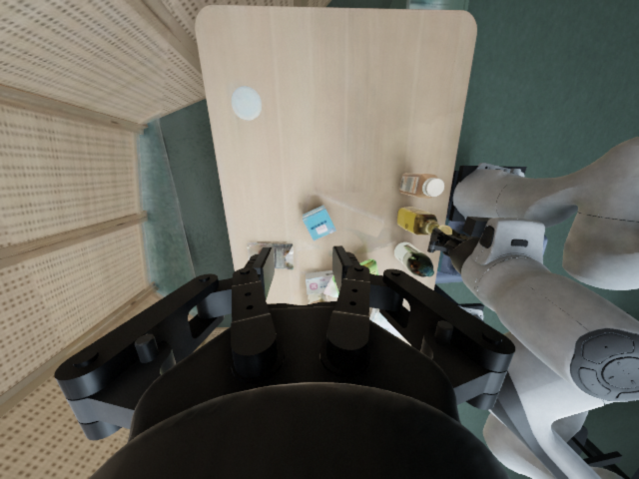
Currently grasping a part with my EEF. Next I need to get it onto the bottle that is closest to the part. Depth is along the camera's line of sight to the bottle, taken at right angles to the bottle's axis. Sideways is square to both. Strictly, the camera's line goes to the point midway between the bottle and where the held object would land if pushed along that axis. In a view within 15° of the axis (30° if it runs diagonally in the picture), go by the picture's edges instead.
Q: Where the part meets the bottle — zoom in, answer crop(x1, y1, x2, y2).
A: crop(400, 180, 500, 280)
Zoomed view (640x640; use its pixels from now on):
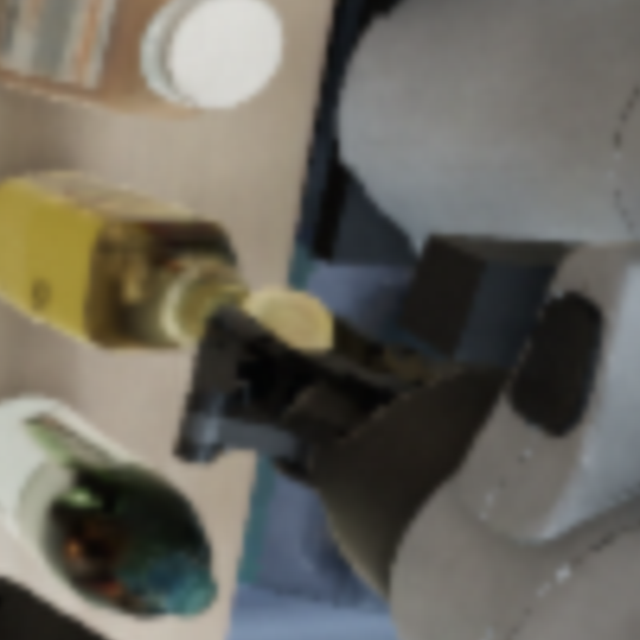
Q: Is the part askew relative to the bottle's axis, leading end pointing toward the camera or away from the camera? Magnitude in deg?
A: Hard to tell from this view: somewhere between 2.0° away and 33.0° away. I'd look again from closer, or from another side.
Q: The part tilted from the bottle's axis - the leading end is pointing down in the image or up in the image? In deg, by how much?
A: Can't tell exactly from this view: somewhere between 4.0° up and 27.0° down. I'd look again from closer, or from another side.
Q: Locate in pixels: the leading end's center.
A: (272, 327)
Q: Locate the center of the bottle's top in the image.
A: (227, 316)
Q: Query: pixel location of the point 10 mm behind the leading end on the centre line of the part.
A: (287, 329)
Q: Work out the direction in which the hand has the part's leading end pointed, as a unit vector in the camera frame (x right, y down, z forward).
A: [0.06, -0.10, 0.99]
